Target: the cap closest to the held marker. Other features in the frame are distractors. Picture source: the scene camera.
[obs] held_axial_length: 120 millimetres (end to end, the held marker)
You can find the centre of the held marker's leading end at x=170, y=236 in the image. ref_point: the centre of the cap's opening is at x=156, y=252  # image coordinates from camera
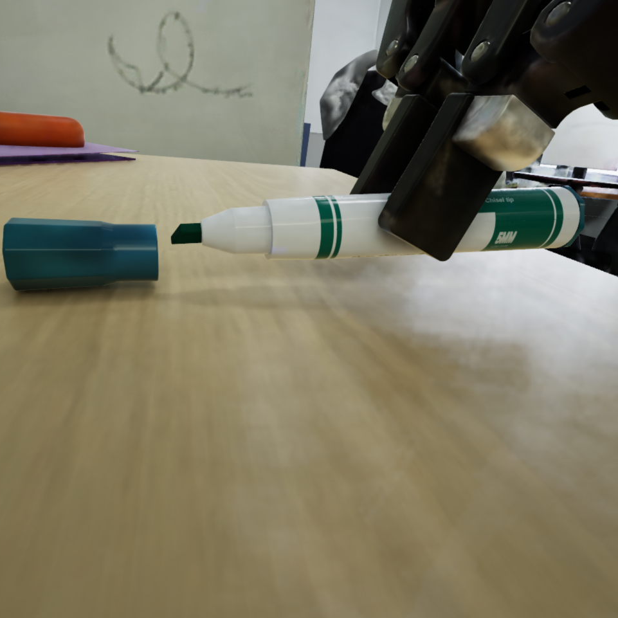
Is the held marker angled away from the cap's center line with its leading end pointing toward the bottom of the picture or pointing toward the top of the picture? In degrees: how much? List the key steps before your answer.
Leading end at x=170, y=236
50 mm back along its center line: x=354, y=228
If it were straight, that would be at x=350, y=236
The difference has a component of 7.7 px toward the top of the picture
At about 3.56 px/mm, that's 7.7 / 3.56 = 2.2 mm
Its back end leans asin(2.2 / 50) = 3° that way, so its leading end points toward the bottom of the picture
=> 3° down
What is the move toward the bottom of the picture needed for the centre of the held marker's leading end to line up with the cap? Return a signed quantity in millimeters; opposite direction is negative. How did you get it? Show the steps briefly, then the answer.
Leading end at x=170, y=236, cap at x=156, y=252
Gap along the axis ≈ 3.4 mm
Pushed straight in, it lands at x=156, y=236
Its miss has a component of 16.0 px toward the top of the picture
Scale that way ≈ 3.96 px/mm
Offset = 16.0 / 3.96 = 4.0 mm
=> +4.0
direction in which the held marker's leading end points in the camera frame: [-0.96, 0.08, -0.26]
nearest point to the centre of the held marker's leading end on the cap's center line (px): x=170, y=252
